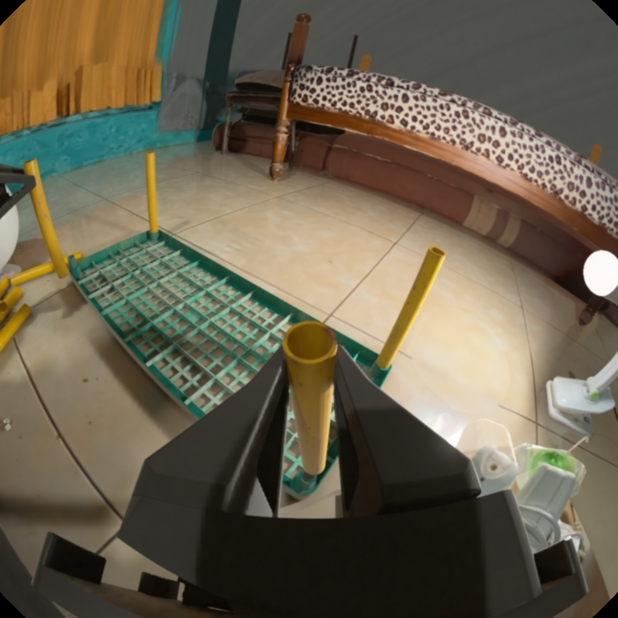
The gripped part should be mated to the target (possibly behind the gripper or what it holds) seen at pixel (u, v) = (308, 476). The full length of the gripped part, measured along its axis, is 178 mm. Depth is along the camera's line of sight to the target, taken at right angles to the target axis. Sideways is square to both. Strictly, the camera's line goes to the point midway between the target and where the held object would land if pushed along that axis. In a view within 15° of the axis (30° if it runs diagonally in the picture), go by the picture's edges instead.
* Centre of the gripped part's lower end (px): (313, 464)
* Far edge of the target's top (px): (312, 469)
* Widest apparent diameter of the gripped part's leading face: 22 px
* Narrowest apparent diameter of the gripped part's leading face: 20 px
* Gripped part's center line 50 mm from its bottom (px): (313, 448)
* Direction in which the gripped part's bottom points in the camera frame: [0.02, 0.71, 0.71]

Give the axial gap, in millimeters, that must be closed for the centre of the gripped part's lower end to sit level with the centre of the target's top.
Unclear at this size: roughly 0 to 19 mm. A closer look would help.
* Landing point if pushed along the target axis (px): (311, 468)

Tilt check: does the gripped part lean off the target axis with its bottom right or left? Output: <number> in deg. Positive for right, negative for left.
7.2

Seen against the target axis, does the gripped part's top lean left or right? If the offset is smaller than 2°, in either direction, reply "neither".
Left

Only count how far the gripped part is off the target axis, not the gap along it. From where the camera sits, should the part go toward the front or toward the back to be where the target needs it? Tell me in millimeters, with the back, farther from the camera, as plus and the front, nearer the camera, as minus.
-8.0 mm

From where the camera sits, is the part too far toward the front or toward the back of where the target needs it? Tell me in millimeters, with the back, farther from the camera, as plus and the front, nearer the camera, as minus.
+8.0 mm

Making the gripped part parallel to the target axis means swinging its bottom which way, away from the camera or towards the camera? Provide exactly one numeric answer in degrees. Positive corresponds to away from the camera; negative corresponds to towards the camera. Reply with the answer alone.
-10.3

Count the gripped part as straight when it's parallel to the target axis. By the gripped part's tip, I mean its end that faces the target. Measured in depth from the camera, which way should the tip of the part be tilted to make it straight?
Toward the camera
